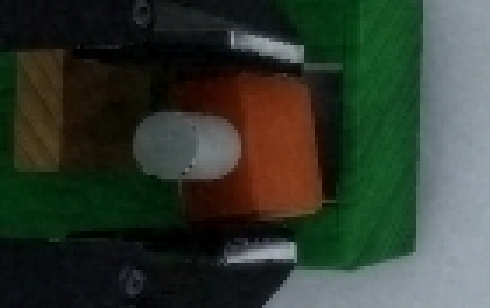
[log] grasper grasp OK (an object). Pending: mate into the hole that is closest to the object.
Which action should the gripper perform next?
Twist the object 10° clockwise, as seen from its tail end. Shift the object 4 mm toward the top of the picture. Then push it straight in.
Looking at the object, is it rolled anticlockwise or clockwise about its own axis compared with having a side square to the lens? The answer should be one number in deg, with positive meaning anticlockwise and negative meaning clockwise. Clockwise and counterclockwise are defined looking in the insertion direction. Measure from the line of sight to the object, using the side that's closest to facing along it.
11
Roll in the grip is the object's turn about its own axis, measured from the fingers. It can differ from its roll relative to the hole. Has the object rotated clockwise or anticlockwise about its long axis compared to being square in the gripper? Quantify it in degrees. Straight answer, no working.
anticlockwise, 10°
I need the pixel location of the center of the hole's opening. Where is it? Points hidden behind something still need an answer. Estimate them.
(296,131)
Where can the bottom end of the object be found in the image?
(283,150)
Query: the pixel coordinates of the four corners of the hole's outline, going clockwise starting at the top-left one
(254,59), (342,61), (337,205), (250,202)
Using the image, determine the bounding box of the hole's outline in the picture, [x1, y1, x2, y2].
[250, 59, 342, 205]
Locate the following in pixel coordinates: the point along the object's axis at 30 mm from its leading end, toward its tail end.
(189,146)
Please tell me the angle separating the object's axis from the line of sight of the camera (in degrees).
26°
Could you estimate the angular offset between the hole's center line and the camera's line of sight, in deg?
25°
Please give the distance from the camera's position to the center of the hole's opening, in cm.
19.0 cm
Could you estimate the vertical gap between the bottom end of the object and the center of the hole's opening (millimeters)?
4 mm
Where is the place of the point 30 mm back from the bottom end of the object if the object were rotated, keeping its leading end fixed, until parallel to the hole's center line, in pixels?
(190,146)
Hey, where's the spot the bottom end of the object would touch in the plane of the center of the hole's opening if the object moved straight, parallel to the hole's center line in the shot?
(294,150)
